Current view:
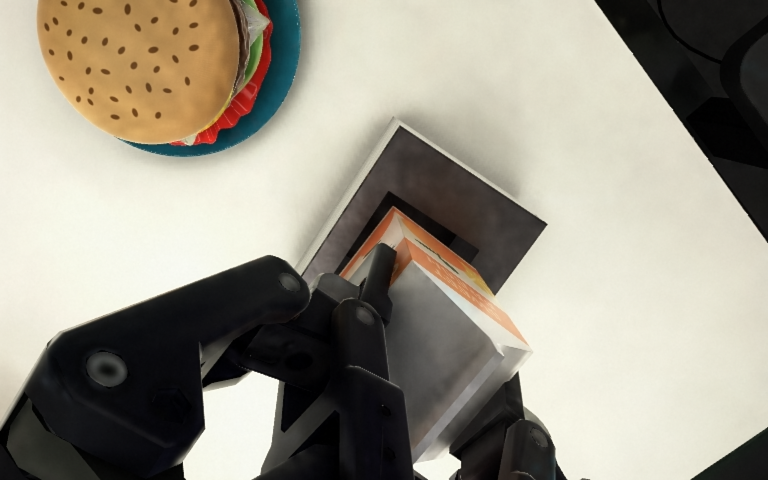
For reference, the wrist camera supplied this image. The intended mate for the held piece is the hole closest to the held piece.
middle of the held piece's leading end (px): [403, 276]
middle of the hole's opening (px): [405, 263]
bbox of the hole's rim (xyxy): [330, 190, 480, 332]
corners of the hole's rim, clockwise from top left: [388, 190], [480, 250], [421, 332], [330, 277]
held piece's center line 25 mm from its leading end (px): [410, 297]
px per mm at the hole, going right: 2.7
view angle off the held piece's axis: 17 degrees
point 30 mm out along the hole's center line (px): [411, 290]
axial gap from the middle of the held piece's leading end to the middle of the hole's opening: 4 mm
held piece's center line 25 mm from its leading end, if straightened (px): [408, 300]
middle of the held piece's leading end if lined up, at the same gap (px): [406, 267]
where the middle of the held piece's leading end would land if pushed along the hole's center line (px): [403, 273]

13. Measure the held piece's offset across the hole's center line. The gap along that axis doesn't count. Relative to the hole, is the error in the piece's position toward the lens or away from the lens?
Away from the lens

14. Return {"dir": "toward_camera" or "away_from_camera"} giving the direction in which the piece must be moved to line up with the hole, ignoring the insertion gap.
{"dir": "toward_camera"}

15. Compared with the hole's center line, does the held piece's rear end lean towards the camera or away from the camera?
towards

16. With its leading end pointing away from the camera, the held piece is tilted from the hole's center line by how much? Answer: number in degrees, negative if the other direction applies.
2

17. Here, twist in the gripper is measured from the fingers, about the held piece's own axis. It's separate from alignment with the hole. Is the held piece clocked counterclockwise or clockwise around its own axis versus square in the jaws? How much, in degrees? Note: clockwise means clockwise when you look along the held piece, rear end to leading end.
1 degree clockwise

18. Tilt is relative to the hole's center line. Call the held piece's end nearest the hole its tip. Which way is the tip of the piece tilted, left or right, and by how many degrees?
Left, 2 degrees

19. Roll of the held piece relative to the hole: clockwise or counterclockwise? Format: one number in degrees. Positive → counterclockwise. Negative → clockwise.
-5

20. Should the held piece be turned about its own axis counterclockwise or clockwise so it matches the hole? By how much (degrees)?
5 degrees counterclockwise
